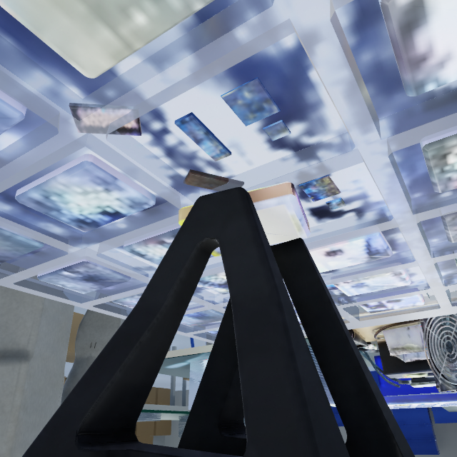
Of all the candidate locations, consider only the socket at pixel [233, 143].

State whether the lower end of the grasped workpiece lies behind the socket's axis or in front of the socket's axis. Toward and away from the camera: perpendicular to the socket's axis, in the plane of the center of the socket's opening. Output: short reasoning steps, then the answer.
Leading end at (246, 215), socket at (233, 143)
Gap along the axis ≈ 3.1 mm
Pushed straight in, it lands at (246, 206)
Its miss has a component of 62.7 px away from the viewer
Scale that way ≈ 2.2 px/mm
Offset = 62.7 / 2.2 = 28.5 mm
So: behind
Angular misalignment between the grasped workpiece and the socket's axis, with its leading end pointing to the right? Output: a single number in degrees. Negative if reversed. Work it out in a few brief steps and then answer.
Leading end at (246, 215)
10 mm back along its center line: (249, 246)
If it were straight, that would be at (248, 246)
The difference has a component of 1.3 px to the right
At about 3.58 px/mm, that's 1.3 / 3.58 = 0.4 mm
Its back end leans asin(0.4 / 10) = 2° that way, so its leading end points to the left
So: -2
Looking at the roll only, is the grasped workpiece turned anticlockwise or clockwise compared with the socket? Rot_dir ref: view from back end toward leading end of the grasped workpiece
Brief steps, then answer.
Across its leading end, its midline runs from (195, 227) to (301, 202)
Matched to the socket, that would run from (201, 231) to (297, 197)
So it's rolled about 12° clockwise
So: clockwise
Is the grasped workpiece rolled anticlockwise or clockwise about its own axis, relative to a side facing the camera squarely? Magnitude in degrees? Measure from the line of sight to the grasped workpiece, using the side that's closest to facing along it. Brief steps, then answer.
Across its leading end, its midline runs from (195, 227) to (301, 202)
Square to the camera, that would run from (191, 221) to (302, 210)
So it's rolled about 15° anticlockwise
So: 15° anticlockwise
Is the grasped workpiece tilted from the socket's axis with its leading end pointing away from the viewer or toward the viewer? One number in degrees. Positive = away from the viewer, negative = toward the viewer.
0
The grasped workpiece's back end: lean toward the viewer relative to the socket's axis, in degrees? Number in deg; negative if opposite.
0
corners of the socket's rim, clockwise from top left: (101, 137), (295, 31), (357, 149), (198, 206)
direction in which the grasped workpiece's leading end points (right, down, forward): [-0.06, -0.89, 0.46]
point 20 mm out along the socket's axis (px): (237, 219)
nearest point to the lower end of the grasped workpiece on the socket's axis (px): (234, 154)
